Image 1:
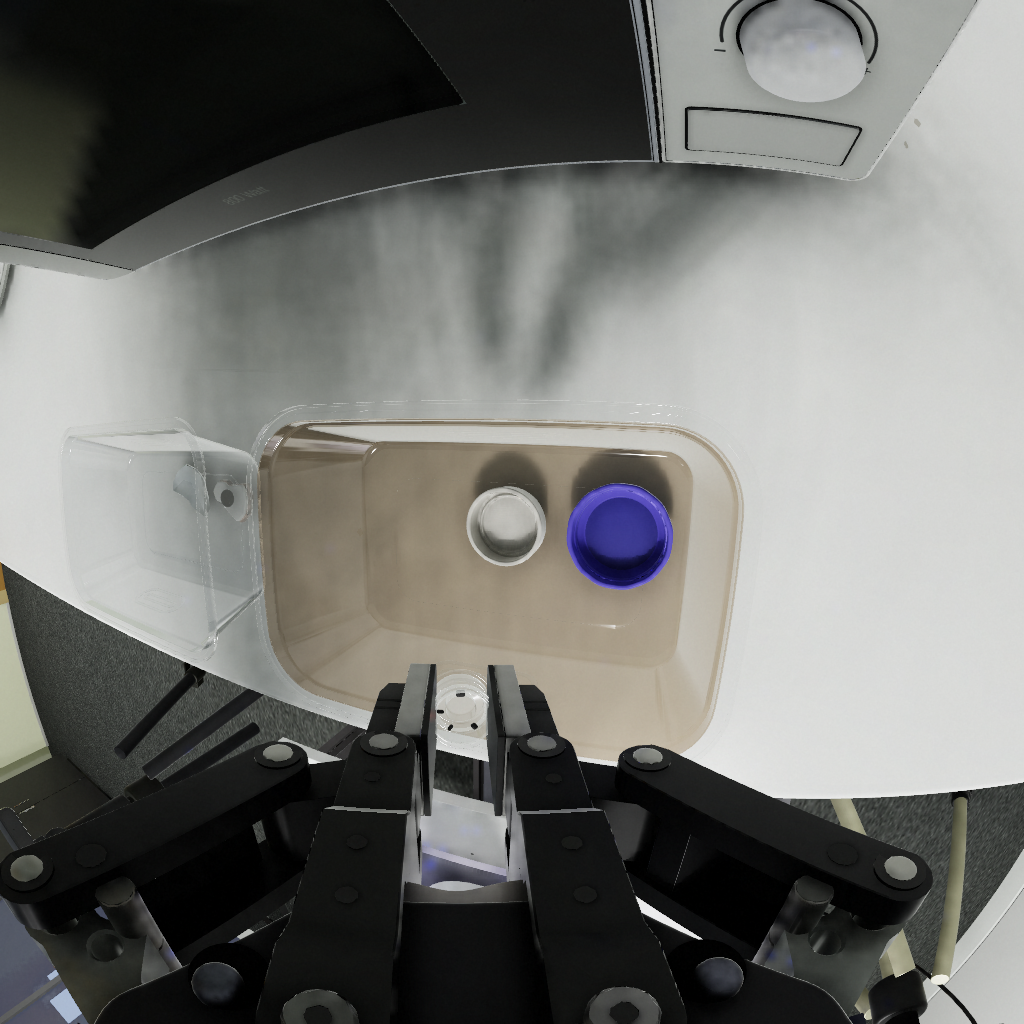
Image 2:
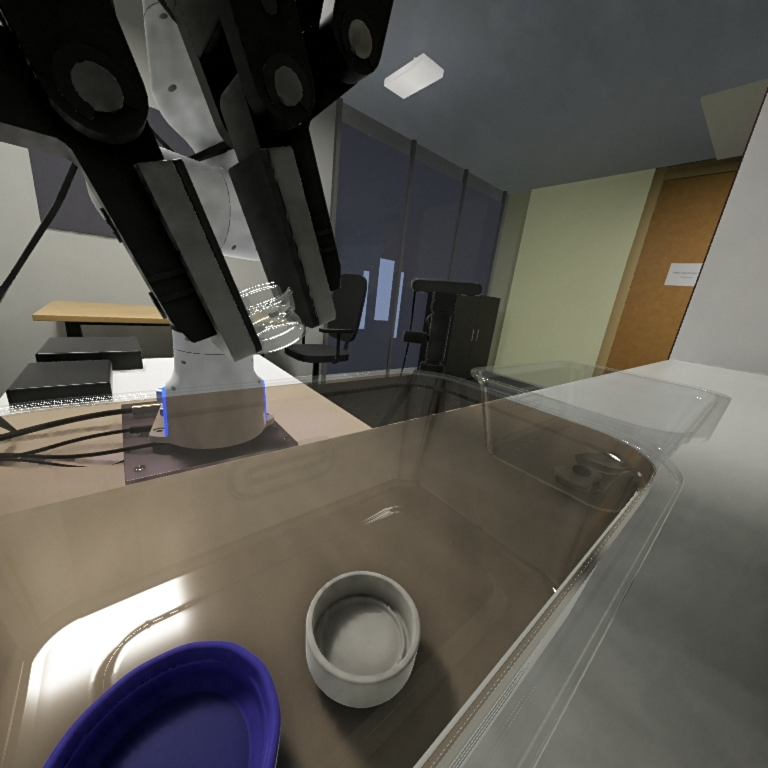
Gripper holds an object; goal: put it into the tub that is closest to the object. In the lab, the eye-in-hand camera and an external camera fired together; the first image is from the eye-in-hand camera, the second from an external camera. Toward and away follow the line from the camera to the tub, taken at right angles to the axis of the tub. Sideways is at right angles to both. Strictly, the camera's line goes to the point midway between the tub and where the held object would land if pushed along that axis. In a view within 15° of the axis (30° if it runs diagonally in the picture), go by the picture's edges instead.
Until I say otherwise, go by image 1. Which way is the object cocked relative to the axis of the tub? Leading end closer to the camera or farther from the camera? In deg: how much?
Farther, 21 degrees
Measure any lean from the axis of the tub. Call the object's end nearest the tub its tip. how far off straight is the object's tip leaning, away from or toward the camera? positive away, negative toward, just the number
+21°
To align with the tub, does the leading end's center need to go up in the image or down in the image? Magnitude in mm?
Up, 23.7 mm
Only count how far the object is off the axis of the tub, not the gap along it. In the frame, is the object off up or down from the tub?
down
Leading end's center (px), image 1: x=459, y=699
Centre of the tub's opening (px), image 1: x=454, y=591
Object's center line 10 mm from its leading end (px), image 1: x=462, y=716
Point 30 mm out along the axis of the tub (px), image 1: x=406, y=624
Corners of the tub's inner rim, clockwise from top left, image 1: x=256, y=422, x=750, y=429, x=701, y=772, x=274, y=682
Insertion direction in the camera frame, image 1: [0.30, -0.13, 0.95]
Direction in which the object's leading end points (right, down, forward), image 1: [-0.16, -0.09, 0.98]
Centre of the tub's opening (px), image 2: x=352, y=440
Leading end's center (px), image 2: x=276, y=337
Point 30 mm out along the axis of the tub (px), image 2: x=363, y=322
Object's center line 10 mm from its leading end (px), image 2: x=260, y=302
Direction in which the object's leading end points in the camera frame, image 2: [0.20, 0.79, 0.57]
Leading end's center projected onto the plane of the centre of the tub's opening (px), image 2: x=275, y=415
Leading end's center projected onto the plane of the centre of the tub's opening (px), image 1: x=487, y=666
